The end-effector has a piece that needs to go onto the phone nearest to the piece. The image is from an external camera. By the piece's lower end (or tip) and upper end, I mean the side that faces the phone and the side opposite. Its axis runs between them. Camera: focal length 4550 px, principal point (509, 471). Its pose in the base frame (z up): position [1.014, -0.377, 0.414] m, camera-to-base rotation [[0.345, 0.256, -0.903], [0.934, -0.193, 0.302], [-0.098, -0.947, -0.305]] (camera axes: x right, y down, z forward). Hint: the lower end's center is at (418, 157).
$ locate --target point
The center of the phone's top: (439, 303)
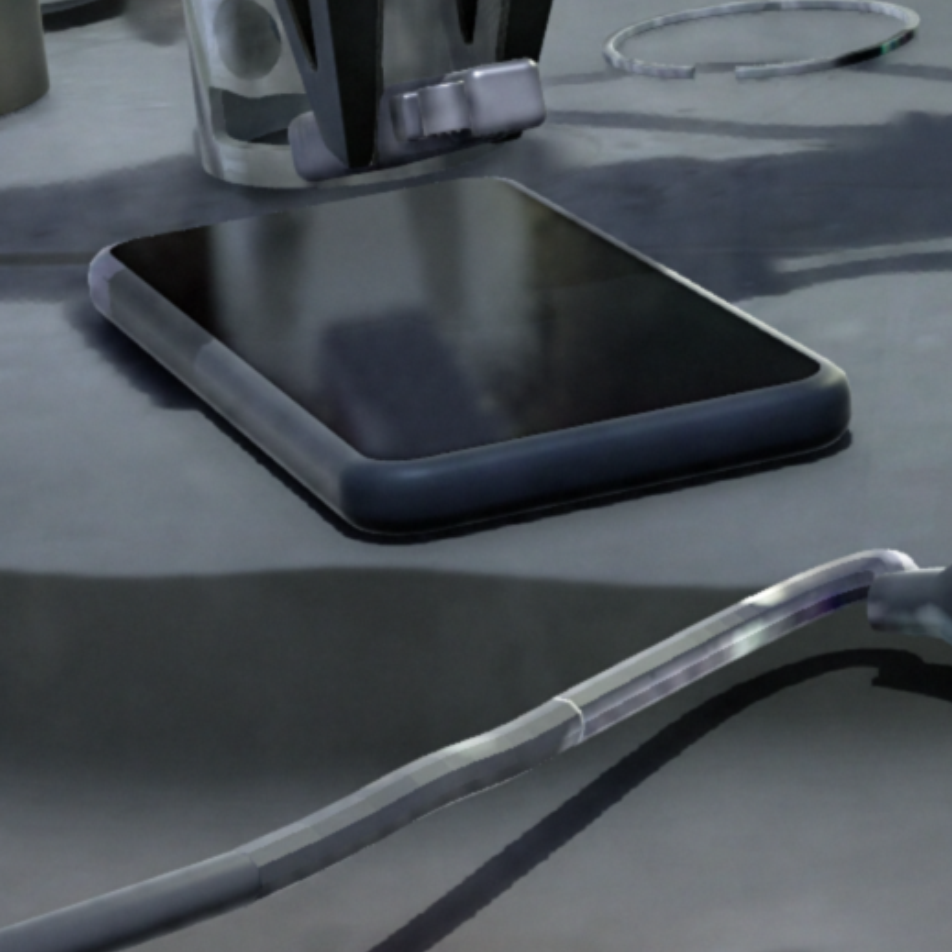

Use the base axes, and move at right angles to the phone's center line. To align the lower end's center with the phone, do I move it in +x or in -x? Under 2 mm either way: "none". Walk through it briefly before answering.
Move right ≈ 0.9 mm, along [0.30, 0.95, 0.00]
Move away from the camera ≈ -6.2 mm, along [-0.95, 0.30, 0.00]
x: 0.9 × 0.3 + -6.2 × -0.95 = 6.2 mm
=> +x
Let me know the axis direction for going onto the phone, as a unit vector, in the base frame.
[0.00, 0.00, -1.00]
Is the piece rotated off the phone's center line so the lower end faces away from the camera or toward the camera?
Toward
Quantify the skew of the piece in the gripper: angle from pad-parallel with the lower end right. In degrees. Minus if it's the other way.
0
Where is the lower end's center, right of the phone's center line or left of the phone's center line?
Left
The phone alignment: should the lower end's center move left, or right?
Right
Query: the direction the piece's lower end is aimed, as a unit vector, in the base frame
[0.27, 0.00, -0.96]
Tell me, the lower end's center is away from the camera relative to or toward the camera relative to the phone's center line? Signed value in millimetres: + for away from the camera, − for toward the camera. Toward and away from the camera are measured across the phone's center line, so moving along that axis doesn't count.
6.2
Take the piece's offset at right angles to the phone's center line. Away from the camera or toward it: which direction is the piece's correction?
Toward the camera.
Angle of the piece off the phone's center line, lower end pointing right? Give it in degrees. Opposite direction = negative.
5
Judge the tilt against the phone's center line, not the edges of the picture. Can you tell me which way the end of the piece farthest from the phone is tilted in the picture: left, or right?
Left
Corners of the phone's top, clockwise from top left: (78, 244), (500, 166), (864, 373), (363, 476)
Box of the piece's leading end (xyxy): [306, 127, 548, 182]
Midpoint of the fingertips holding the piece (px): (420, 142)
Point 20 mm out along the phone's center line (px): (426, 177)
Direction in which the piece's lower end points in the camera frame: [0.18, 0.98, 0.05]
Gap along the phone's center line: 21.8 mm
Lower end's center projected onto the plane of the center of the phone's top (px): (432, 293)
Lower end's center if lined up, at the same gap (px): (424, 166)
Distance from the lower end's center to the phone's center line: 6.3 mm
